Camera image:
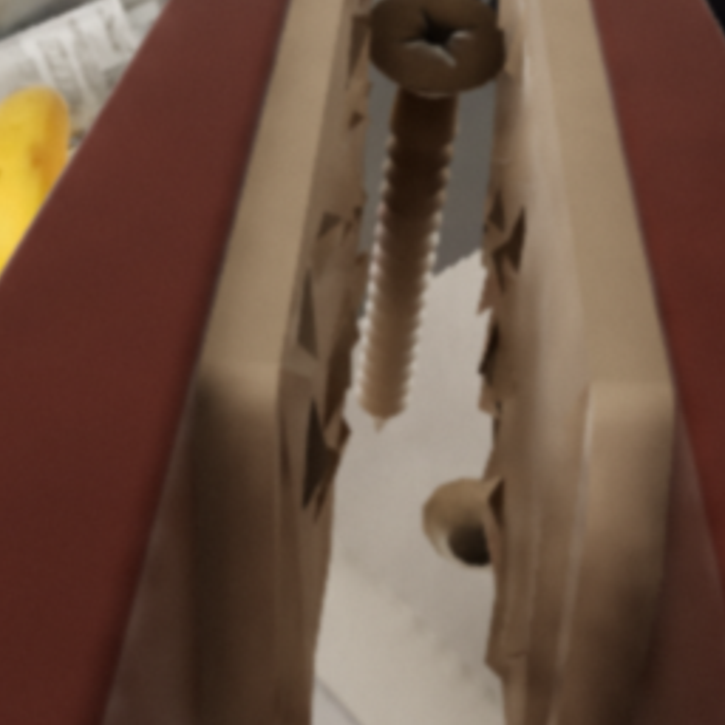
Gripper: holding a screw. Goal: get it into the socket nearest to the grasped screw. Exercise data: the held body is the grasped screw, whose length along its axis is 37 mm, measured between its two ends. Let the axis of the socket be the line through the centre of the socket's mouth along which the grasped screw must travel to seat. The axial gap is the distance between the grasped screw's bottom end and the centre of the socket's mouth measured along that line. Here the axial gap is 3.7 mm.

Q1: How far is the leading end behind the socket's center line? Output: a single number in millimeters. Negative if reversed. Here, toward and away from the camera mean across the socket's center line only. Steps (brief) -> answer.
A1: Leading end at (377, 433), socket at (479, 523)
Gap along the axis ≈ 3.7 mm
Pushed straight in, it lands at (371, 470)
Its miss has a component of 28.0 px away from the viewer
Scale that way ≈ 11.69 px/mm
Offset = 28.0 / 11.69 = 2.4 mm
Answer: 2.4
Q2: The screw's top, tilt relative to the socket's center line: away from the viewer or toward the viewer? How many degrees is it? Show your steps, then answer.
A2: If it were straight, the screw would be seen about 42° from end-on
It's seen about 31° from end-on
Its top leans 42 - 31 = 11° toward the viewer, so its leading end points away from the viewer
Answer: 11 degrees toward
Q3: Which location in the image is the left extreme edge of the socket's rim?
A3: (430, 512)
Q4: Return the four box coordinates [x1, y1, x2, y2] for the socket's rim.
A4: [431, 485, 527, 564]
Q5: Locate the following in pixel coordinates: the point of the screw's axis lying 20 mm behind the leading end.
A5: (405, 247)
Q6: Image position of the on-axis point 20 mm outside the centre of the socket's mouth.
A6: (530, 301)
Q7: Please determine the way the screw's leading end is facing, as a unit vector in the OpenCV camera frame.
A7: [-0.08, 0.71, 0.70]
